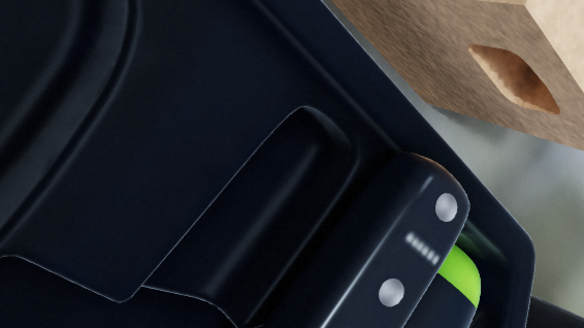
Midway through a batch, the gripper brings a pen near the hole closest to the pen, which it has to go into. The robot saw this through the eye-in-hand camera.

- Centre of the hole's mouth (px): (515, 80)
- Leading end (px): (440, 168)
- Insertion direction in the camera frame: [0.57, -0.79, 0.22]
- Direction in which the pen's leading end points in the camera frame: [0.56, -0.80, 0.22]
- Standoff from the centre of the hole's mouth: 20 mm
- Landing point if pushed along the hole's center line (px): (508, 69)
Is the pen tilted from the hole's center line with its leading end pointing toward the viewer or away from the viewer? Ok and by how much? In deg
0.0°
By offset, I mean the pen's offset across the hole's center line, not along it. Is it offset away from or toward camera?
Toward
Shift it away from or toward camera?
Away
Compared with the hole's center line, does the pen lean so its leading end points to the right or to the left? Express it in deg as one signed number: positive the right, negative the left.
-0.6
